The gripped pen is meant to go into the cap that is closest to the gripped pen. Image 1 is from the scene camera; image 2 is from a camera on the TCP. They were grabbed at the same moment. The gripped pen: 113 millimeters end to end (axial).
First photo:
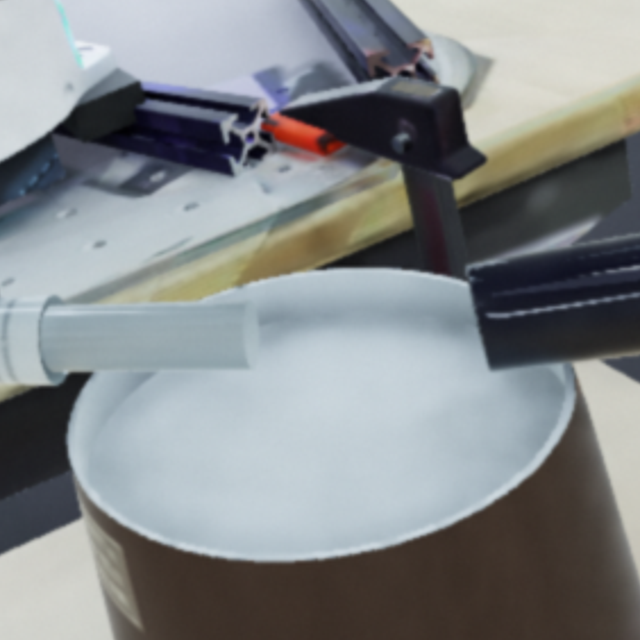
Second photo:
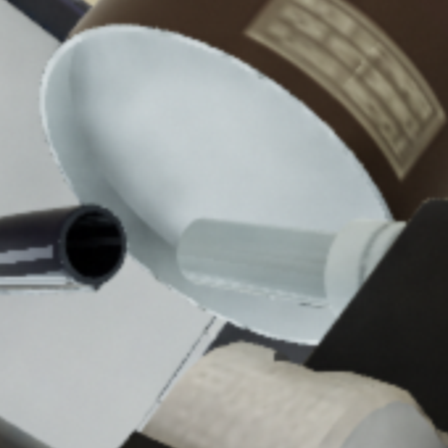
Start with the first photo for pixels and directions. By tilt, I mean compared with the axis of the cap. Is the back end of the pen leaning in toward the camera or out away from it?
away
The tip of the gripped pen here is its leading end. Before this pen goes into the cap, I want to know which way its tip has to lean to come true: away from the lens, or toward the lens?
Away from the lens
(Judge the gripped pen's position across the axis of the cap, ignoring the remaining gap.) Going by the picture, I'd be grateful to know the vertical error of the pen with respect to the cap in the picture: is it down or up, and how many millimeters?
Up, 2 mm
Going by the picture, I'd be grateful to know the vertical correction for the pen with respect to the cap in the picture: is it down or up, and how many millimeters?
Down, 2 mm
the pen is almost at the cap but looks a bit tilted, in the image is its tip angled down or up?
its tip is angled down.
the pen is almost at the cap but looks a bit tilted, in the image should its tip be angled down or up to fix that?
its tip should be angled up.
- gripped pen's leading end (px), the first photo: (251, 334)
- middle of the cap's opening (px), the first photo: (476, 318)
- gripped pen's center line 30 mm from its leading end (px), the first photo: (32, 338)
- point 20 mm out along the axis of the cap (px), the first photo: (299, 345)
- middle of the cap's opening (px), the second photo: (94, 244)
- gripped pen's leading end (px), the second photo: (202, 250)
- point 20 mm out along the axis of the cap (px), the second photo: (178, 236)
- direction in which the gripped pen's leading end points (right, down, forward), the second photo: [-0.77, -0.02, 0.64]
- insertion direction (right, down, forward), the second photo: [-0.76, 0.13, 0.63]
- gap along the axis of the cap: 25 mm
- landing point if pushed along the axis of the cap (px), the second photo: (91, 258)
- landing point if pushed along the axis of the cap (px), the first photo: (472, 299)
